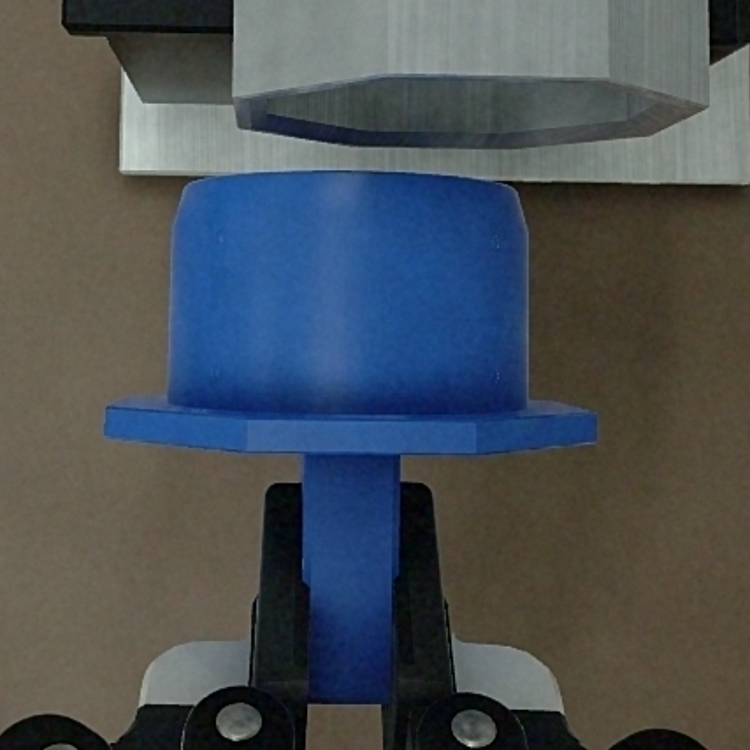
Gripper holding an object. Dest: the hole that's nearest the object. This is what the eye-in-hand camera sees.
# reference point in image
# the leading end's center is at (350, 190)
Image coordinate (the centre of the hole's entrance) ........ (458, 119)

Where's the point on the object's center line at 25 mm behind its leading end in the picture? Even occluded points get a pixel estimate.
(348, 373)
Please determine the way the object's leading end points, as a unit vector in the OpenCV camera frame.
[0.01, -1.00, 0.09]
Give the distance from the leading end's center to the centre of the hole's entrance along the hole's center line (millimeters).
8.4
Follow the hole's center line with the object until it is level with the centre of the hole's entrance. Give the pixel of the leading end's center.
(351, 130)
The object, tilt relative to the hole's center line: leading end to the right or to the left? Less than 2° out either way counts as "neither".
neither
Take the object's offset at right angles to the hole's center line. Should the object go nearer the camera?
Yes
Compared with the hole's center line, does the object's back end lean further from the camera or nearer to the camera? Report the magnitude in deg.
1° nearer
